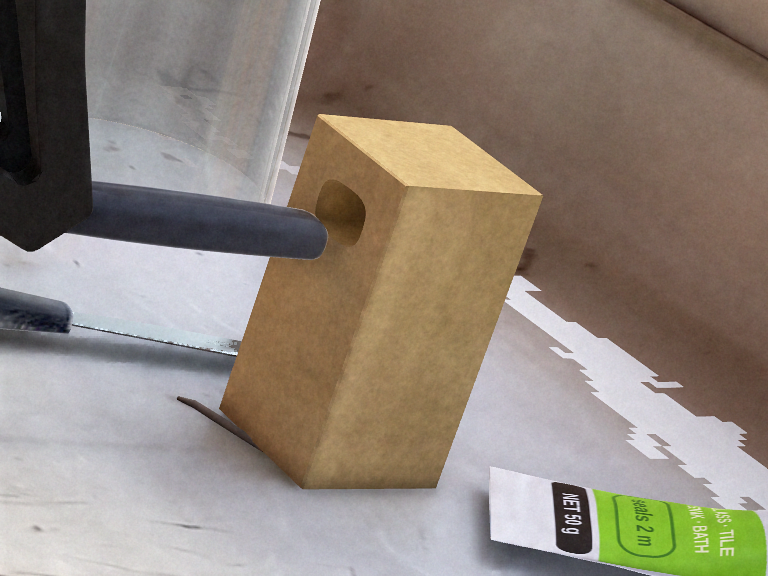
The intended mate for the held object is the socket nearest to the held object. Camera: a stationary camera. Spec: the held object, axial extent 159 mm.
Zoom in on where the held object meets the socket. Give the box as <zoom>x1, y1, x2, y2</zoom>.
<zoom>110, 130, 430, 450</zoom>
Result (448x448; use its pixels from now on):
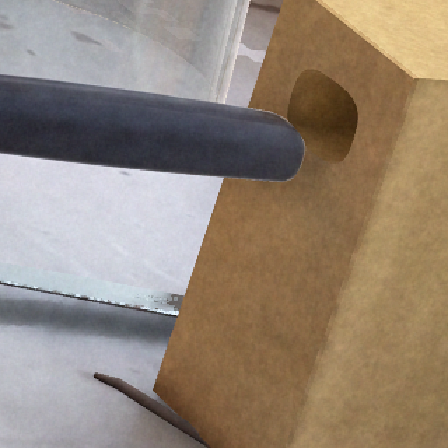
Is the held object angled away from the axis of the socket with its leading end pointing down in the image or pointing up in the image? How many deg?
Down, 3°
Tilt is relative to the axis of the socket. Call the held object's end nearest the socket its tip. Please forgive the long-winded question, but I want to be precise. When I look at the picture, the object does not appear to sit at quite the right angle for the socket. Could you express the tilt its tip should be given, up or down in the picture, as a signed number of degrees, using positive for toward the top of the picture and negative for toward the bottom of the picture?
+3°
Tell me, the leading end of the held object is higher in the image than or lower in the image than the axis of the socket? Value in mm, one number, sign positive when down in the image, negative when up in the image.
5
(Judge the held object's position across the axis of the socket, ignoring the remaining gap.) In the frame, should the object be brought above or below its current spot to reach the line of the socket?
Above
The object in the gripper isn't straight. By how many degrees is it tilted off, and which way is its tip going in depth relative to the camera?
10°, tip toward the camera
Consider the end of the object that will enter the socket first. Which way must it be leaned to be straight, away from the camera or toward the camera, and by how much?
Away from the camera, 10°
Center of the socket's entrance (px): [322, 116]
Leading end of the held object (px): [295, 148]
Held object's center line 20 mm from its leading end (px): [167, 134]
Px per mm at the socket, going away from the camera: 4.4
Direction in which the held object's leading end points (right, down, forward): [0.87, 0.09, 0.48]
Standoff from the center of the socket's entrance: 4 mm
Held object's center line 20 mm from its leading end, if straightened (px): [179, 142]
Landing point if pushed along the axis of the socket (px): [319, 150]
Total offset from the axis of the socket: 5 mm
